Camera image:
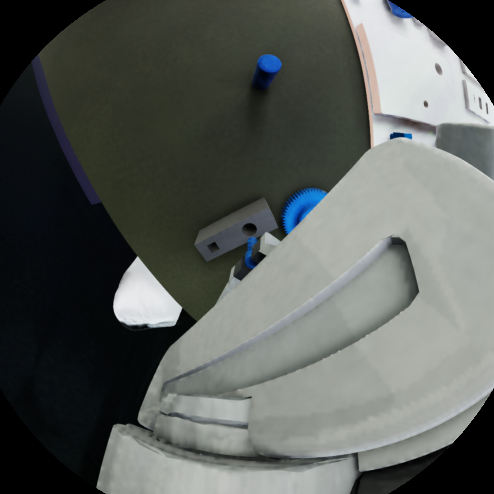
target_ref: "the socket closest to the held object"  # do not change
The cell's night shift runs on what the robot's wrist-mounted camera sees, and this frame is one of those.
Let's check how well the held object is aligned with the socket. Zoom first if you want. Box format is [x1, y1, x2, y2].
[210, 190, 310, 290]
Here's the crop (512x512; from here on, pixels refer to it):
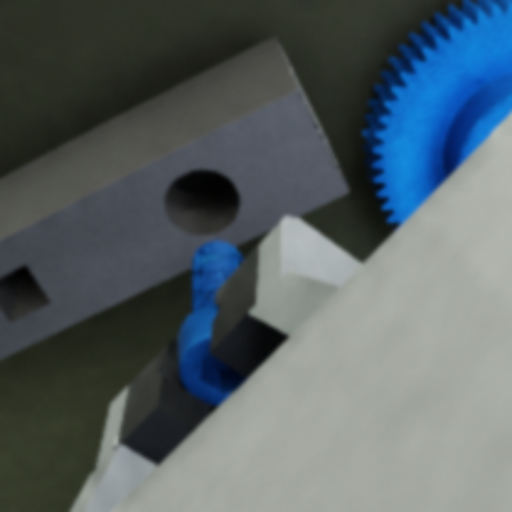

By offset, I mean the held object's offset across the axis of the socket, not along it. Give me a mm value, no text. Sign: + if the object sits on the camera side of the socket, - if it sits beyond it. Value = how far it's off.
-1.9

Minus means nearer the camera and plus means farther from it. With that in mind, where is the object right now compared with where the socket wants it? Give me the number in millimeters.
+1.9 mm

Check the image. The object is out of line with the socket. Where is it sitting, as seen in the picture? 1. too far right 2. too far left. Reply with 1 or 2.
1

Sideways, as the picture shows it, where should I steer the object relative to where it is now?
Further left

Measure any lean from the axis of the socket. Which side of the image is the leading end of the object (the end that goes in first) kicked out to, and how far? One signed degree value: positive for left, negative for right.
-2°

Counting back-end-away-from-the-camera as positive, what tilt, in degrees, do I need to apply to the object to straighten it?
-3 degrees

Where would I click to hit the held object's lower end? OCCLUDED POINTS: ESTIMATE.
(218, 261)

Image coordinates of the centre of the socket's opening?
(202, 203)

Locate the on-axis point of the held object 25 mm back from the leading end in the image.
(225, 359)

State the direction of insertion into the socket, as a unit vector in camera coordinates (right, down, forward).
[-0.05, -0.51, 0.86]

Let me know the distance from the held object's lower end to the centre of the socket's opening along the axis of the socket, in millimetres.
17.4 mm

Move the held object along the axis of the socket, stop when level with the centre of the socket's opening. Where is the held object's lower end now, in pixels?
(211, 212)
